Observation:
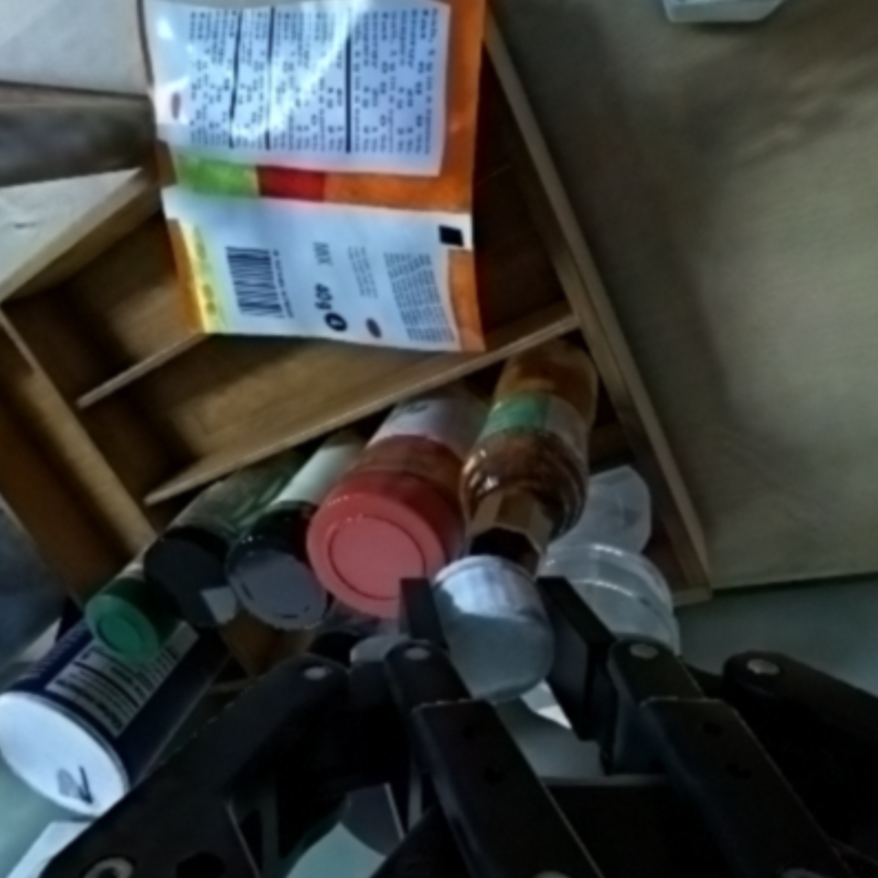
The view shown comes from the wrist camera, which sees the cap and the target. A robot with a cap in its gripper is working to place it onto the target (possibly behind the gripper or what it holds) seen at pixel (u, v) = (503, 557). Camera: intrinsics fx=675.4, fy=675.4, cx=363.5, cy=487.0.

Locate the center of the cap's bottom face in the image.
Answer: x=479, y=606
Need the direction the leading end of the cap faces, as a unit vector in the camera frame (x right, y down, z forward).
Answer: [-0.02, -0.40, 0.92]
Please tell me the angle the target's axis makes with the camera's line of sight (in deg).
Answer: 35 degrees
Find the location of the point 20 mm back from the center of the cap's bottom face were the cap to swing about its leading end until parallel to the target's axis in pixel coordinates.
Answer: x=463, y=660
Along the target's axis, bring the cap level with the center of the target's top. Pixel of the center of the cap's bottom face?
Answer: x=499, y=541
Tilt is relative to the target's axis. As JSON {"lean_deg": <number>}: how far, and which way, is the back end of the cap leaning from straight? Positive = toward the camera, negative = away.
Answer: {"lean_deg": 9}
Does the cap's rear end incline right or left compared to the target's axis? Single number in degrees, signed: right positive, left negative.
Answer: 19
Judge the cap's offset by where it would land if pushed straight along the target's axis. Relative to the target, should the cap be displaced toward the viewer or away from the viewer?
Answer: Away from the viewer
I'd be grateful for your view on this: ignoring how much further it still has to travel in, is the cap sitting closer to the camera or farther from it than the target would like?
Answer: closer
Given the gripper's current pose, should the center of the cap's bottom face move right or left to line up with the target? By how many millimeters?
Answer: right, 2 mm
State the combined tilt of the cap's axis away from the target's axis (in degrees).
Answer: 21 degrees
